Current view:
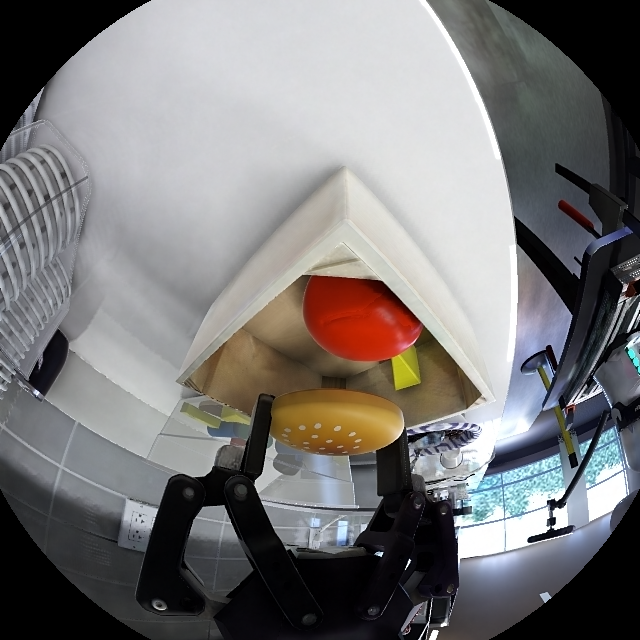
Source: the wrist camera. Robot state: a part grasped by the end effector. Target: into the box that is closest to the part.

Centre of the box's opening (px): (333, 402)
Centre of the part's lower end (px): (334, 417)
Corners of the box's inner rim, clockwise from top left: (181, 382), (342, 241), (487, 401), (330, 444)
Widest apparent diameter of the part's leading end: 134 px
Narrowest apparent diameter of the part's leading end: 50 px
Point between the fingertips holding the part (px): (332, 409)
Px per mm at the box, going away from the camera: 0.8
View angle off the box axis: 66°
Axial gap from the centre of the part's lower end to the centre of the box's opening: 6.1 mm
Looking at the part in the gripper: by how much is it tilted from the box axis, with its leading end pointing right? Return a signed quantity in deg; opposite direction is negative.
-1
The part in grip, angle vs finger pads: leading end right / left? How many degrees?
Right, 1°
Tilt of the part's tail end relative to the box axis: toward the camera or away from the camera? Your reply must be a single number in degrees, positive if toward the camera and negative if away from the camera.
1
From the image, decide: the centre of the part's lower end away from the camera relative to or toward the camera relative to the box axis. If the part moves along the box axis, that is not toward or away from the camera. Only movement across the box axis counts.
Away
